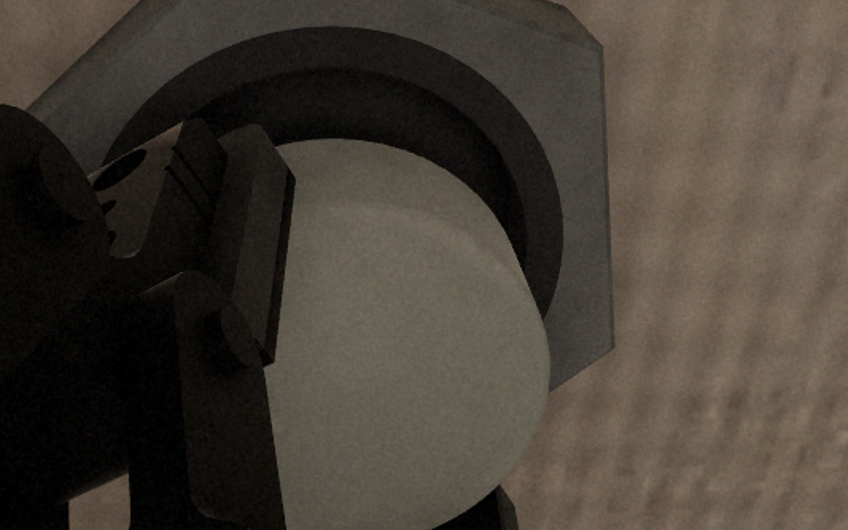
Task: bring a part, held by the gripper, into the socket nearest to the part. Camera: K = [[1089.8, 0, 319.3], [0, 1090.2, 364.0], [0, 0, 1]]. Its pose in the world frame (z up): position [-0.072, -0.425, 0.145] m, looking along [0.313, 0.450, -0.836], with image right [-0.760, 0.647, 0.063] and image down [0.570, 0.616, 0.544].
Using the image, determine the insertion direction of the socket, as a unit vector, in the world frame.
[0.00, 0.00, -1.00]
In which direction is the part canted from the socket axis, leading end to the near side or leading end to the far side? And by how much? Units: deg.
near side, 1°
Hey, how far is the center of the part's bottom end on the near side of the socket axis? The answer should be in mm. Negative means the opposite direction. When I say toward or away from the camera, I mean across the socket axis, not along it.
-5.0
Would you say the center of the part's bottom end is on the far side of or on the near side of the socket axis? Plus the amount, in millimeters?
far side, 5.0 mm
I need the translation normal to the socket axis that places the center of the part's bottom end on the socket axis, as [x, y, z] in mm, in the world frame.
[-3.2, -3.9, 0.0]
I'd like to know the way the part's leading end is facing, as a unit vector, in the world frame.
[-0.03, -0.01, -1.00]
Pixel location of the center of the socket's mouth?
x=325, y=267
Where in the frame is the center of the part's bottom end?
x=329, y=317
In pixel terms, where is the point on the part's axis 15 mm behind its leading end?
x=336, y=384
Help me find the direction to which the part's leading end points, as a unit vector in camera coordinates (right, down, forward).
[-0.05, -0.57, 0.82]
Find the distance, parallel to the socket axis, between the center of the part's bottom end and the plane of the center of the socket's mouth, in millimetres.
4.5 mm
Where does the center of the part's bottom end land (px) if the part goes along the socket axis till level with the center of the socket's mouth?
x=326, y=300
